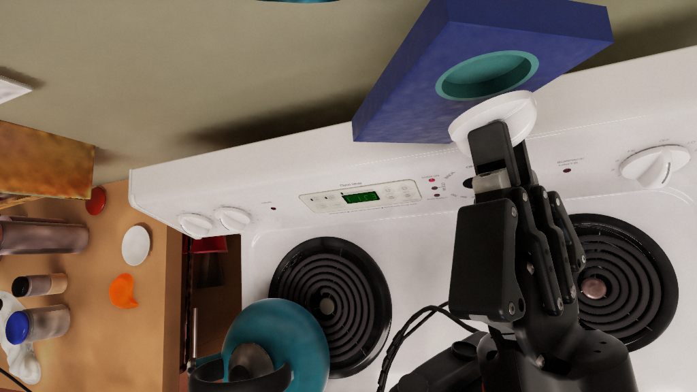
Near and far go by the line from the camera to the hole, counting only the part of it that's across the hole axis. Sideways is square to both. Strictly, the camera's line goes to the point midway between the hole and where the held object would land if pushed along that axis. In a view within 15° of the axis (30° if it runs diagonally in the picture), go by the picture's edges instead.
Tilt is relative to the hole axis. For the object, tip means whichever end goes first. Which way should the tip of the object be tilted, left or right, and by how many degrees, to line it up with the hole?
Right, 13 degrees
